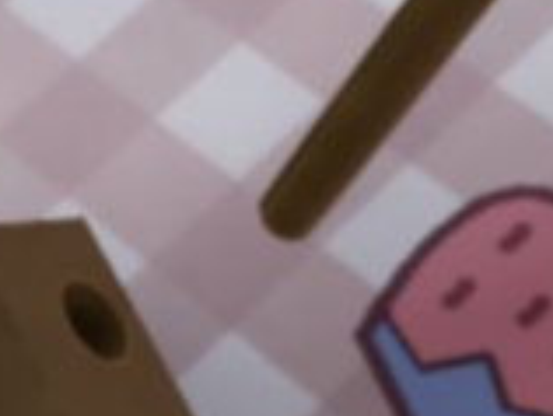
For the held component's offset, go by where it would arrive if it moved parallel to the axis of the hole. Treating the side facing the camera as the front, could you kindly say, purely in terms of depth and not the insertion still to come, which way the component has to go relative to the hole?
Toward the front

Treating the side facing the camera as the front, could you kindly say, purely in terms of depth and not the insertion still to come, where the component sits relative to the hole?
Behind it

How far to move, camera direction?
7 mm toward the camera.

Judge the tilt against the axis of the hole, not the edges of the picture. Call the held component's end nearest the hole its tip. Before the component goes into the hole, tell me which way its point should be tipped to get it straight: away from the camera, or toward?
Toward

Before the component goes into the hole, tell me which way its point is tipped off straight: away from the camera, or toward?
Away

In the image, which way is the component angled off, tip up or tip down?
Tip down

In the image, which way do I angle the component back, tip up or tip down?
Tip up

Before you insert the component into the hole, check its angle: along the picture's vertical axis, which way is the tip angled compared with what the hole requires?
Down
